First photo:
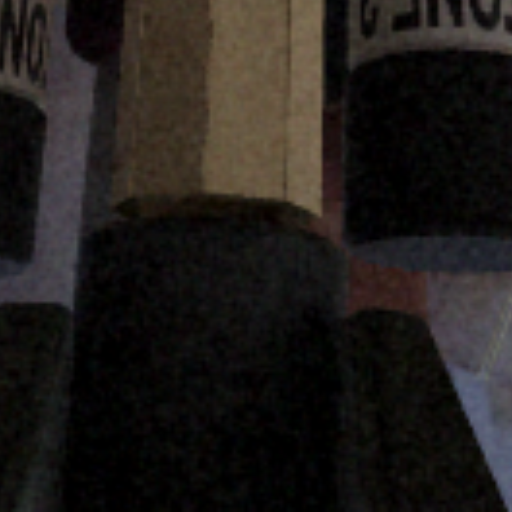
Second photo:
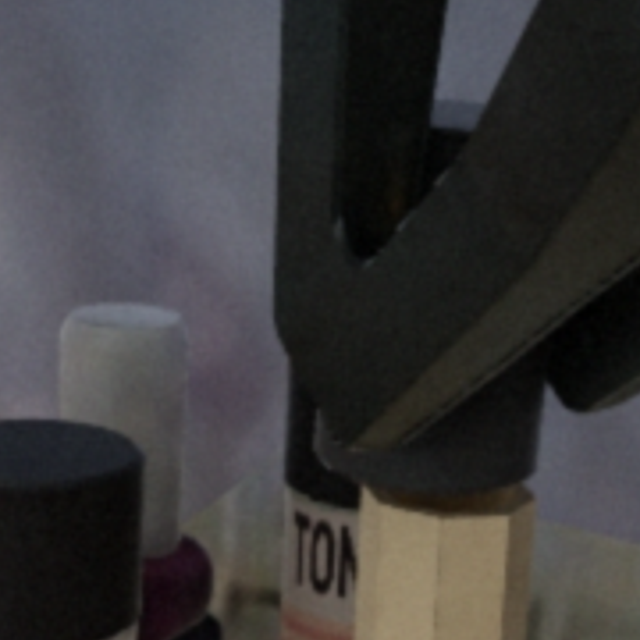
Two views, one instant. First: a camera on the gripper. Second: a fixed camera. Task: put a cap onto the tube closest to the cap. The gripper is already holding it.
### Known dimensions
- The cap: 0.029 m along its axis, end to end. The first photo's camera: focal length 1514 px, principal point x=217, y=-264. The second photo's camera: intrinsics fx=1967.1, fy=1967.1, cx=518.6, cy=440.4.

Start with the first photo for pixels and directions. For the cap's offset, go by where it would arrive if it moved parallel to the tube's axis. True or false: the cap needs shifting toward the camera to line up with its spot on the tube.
True

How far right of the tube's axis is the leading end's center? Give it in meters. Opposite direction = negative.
0.000
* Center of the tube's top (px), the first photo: x=215, y=214
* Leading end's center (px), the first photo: x=213, y=242
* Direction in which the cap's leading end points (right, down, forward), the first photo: [0.06, -0.87, 0.48]
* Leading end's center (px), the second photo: x=425, y=463
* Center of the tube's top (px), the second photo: x=448, y=489
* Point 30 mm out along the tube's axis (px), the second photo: x=474, y=123
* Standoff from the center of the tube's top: 0.001 m
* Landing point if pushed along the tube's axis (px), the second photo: x=424, y=476
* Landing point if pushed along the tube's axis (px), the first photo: x=214, y=224

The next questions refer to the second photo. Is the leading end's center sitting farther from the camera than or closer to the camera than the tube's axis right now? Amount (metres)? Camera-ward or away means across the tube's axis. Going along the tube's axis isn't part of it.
0.003 m farther

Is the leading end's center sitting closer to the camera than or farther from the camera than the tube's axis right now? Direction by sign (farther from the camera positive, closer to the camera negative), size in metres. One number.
+0.003
